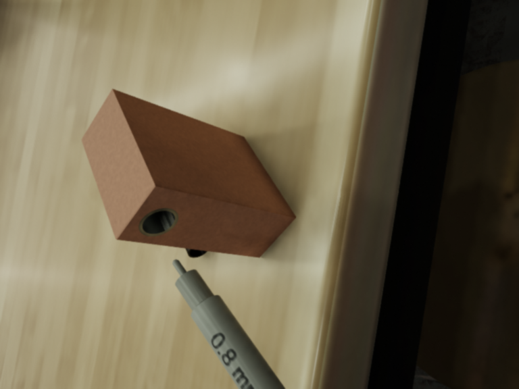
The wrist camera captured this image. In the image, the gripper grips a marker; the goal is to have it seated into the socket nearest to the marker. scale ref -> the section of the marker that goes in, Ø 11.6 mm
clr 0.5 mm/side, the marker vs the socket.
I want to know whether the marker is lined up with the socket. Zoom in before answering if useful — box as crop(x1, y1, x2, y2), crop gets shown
crop(40, 160, 240, 360)
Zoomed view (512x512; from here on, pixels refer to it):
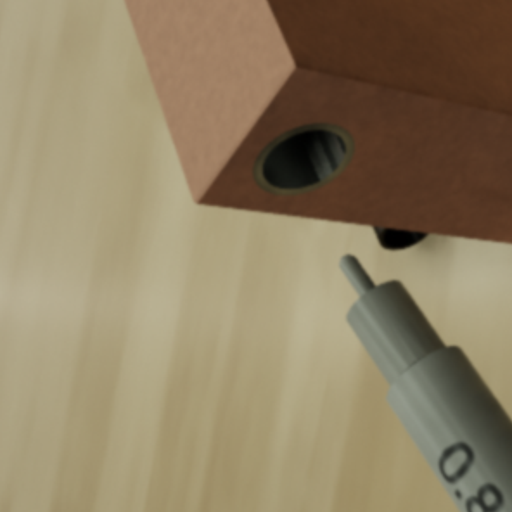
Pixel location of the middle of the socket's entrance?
[304, 160]
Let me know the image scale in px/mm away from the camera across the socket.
4.2
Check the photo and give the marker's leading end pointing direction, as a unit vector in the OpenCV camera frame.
[-0.58, -0.69, 0.44]
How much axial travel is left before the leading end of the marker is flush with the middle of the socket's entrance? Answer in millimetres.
20.0 mm
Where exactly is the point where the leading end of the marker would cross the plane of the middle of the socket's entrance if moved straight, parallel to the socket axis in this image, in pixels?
[299, 151]
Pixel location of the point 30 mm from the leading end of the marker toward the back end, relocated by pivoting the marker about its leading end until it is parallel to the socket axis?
[422, 443]
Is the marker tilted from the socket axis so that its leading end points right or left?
left
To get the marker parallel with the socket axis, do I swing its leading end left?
no
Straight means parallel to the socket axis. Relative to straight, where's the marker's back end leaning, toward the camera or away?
It's leaning away from the camera.
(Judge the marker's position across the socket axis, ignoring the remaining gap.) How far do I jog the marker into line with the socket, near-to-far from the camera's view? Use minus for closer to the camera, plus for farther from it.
+2.4 mm
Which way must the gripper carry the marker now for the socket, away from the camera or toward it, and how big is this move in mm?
Away from the camera, 2.4 mm.
